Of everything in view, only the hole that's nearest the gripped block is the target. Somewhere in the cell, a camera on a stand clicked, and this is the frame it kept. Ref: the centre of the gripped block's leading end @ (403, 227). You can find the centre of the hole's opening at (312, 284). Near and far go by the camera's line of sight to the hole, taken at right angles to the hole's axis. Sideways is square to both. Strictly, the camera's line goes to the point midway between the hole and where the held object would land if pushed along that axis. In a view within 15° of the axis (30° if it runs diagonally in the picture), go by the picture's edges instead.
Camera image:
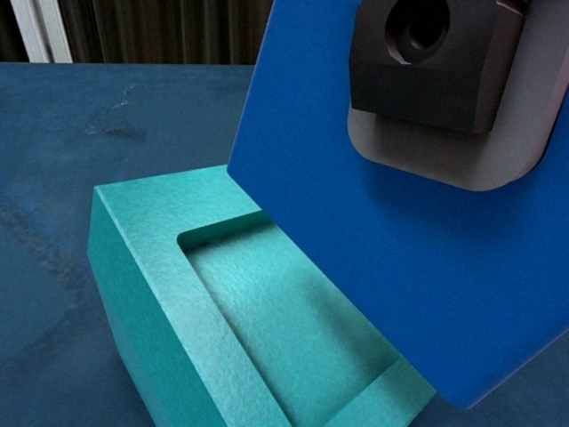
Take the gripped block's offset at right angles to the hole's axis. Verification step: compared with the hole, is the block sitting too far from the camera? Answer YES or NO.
NO
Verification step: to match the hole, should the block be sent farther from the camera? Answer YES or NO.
YES
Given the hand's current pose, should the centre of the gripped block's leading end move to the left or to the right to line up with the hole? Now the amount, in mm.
8.5 mm left
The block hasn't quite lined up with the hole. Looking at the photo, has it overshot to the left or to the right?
It has overshot to the right.
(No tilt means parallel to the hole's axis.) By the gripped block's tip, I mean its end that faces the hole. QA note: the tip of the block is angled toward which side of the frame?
Right
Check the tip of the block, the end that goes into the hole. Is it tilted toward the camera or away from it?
Toward the camera
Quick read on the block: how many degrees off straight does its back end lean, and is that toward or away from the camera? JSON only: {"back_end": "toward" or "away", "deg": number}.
{"back_end": "away", "deg": 3}
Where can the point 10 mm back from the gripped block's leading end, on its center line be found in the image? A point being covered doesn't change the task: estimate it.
(425, 194)
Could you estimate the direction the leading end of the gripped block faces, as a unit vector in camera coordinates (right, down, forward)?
[-0.32, 0.76, 0.56]
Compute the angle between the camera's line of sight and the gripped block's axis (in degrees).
62
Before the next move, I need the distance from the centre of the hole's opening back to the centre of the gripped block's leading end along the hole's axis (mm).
40.0
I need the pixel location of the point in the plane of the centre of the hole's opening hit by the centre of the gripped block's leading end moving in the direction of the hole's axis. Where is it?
(326, 310)
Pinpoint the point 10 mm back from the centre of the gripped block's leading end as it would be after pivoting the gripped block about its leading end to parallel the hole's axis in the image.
(430, 198)
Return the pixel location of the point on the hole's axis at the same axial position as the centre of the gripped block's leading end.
(381, 198)
